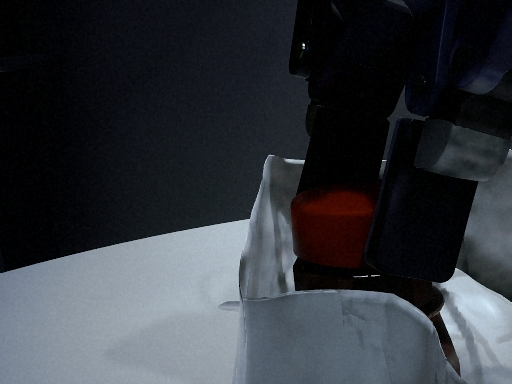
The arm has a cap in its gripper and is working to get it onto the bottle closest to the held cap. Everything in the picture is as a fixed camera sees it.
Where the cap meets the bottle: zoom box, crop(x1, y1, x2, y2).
crop(222, 90, 512, 380)
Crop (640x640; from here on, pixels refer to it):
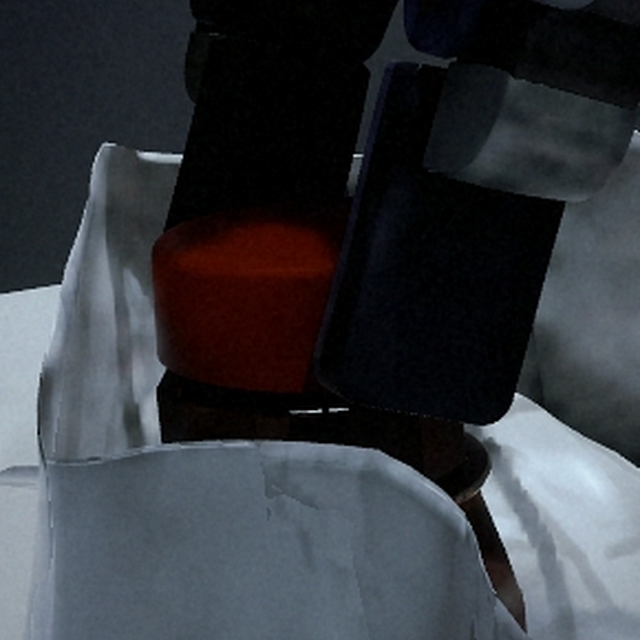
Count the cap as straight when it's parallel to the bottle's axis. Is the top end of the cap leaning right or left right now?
Right
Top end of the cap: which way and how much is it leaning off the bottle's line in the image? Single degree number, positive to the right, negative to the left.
2°
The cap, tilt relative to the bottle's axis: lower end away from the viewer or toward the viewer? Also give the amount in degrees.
1 degree toward
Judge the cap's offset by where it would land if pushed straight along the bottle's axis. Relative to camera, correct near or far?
Near
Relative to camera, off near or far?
Far
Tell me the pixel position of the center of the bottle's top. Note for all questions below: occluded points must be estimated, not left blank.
(307, 369)
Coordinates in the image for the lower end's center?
(332, 341)
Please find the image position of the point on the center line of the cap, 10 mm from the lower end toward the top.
(328, 263)
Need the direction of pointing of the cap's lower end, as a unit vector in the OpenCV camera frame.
[0.08, 0.98, 0.18]
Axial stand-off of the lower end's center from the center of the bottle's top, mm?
2.8 mm
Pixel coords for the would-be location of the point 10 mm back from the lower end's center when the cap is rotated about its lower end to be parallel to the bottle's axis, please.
(325, 263)
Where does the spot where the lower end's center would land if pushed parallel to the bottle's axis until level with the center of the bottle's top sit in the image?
(334, 363)
